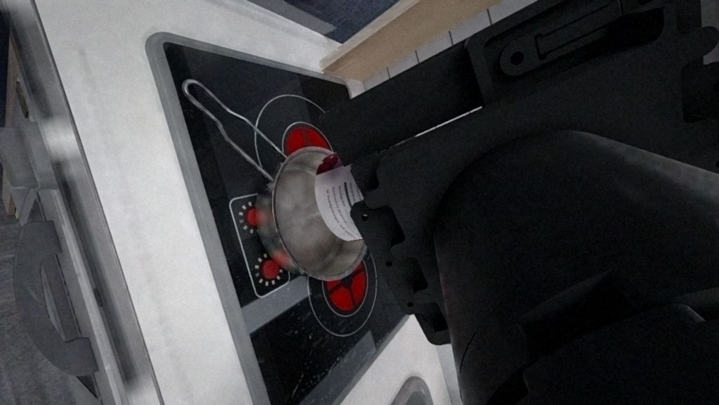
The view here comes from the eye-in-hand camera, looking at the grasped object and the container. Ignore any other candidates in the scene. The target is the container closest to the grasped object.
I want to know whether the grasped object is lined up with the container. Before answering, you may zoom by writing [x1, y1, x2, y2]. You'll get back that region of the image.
[200, 90, 450, 340]
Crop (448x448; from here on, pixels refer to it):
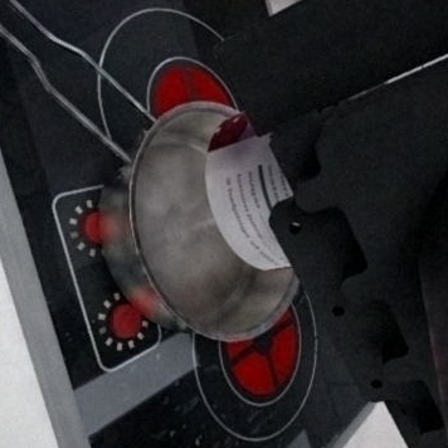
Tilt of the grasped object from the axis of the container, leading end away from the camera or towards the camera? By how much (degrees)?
1° towards
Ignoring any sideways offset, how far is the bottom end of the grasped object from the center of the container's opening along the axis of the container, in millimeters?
15.3 mm
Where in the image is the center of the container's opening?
[233, 217]
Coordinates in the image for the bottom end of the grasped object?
[263, 190]
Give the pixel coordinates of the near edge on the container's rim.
[140, 243]
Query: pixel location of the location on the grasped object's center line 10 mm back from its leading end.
[282, 185]
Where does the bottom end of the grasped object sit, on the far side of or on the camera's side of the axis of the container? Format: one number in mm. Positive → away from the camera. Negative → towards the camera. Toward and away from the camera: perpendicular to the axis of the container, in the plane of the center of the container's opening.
4.4
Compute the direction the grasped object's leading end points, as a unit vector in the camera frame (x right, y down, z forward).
[-0.79, 0.19, 0.58]
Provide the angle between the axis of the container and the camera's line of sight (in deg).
47
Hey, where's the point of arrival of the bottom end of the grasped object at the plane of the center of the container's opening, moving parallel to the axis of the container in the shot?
[235, 198]
